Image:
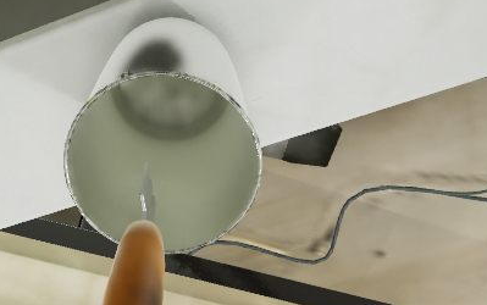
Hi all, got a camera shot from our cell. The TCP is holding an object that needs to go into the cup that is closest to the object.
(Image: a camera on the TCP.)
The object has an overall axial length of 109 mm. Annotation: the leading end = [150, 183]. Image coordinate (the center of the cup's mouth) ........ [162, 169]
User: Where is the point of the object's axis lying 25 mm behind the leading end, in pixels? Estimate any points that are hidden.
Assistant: [144, 217]
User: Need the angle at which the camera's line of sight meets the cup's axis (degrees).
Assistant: 25
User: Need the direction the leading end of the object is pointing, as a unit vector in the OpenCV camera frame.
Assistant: [0.07, -0.51, 0.85]
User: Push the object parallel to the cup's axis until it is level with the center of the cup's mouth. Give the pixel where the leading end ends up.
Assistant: [150, 181]
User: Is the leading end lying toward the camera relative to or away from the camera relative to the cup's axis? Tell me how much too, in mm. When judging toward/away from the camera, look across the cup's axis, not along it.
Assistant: 4.6 mm away
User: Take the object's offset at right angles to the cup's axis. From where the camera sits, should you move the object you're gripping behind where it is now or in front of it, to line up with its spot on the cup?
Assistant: In front
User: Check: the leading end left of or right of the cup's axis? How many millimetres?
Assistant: 3.3 mm left
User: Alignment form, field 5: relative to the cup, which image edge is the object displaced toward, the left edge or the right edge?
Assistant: Left edge
